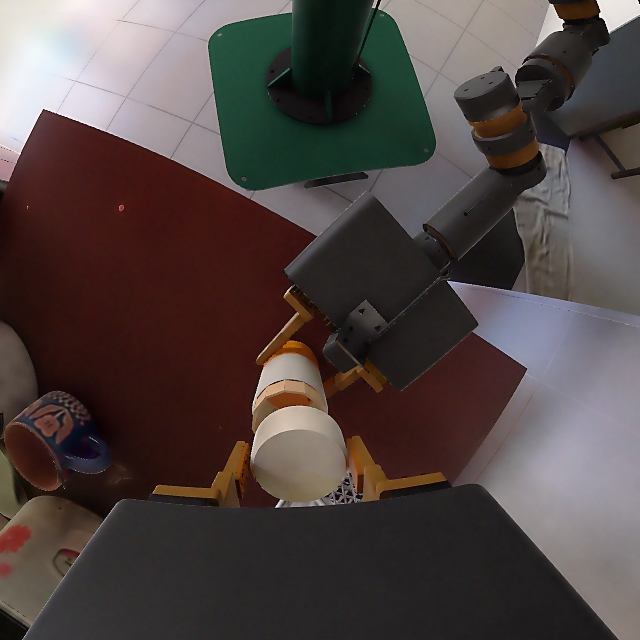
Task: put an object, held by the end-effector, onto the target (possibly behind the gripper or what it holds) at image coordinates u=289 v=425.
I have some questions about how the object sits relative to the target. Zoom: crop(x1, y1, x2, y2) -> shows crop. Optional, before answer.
crop(220, 370, 370, 520)
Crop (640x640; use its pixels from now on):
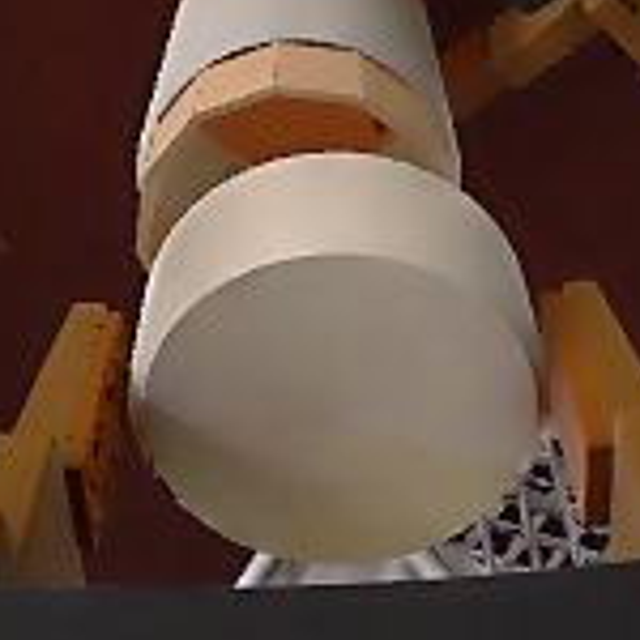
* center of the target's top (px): [297, 235]
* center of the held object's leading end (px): [336, 322]
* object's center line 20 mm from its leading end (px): [339, 406]
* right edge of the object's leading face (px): [526, 318]
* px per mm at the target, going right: 6.9
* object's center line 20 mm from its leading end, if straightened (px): [339, 405]
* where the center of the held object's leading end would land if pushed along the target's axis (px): [334, 254]

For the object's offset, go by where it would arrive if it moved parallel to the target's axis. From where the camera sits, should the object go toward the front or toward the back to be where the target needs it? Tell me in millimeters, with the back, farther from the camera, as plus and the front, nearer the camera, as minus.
-3.2 mm

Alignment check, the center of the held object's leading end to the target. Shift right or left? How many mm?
left, 5.4 mm

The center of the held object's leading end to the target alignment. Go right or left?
left
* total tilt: 1°
